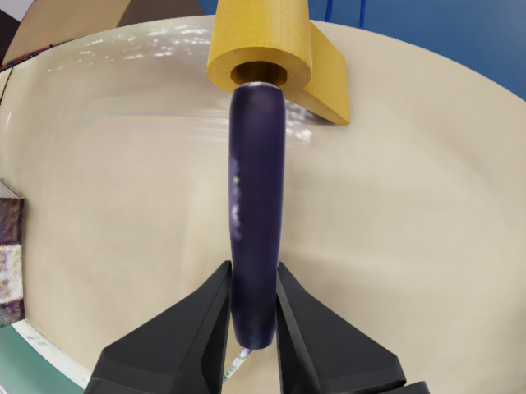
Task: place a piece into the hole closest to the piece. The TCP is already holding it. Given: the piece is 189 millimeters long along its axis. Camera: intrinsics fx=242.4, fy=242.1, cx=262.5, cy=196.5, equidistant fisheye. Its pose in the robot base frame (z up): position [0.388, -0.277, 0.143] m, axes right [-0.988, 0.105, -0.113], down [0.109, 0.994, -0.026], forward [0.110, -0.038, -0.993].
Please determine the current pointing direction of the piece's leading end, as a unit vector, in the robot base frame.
[-0.16, -0.96, 0.23]
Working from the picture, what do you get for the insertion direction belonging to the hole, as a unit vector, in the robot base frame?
[-0.14, -0.99, 0.00]
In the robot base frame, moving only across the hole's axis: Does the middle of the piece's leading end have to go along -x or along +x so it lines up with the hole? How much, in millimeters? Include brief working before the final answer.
Move right ≈ 0.1 mm, along [-0.98, 0.14, -0.15]
Move farther from the camera ≈ 3.9 mm, along [0.15, -0.02, -0.99]
x: 0.1 × -0.98 + 3.9 × 0.15 = 0.5 mm
Answer: 0.5 mm +x
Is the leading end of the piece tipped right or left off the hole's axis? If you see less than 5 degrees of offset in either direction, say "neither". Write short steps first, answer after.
Leading end at [258, 85]
50 mm back along its center line: [254, 210]
If it were straight, that would be at [253, 215]
The difference has a component of 1.3 px right
At about 2.61 px/mm, that's 1.3 / 2.61 = 0.5 mm
Its rear end leans asin(0.5 / 50) = 1° that way, so its leading end points left
Answer: neither
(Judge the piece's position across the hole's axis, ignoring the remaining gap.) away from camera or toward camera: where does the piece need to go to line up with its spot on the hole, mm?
away from camera, 3.9 mm
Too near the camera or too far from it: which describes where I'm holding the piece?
Too near the camera.
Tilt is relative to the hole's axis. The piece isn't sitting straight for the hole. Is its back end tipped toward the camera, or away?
Away
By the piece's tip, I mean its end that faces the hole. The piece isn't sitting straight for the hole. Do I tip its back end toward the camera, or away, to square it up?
Toward
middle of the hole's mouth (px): [259, 76]
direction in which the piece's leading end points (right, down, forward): [0.03, -0.98, -0.21]
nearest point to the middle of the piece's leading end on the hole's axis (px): [258, 90]
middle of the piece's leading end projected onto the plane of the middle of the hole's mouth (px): [259, 71]
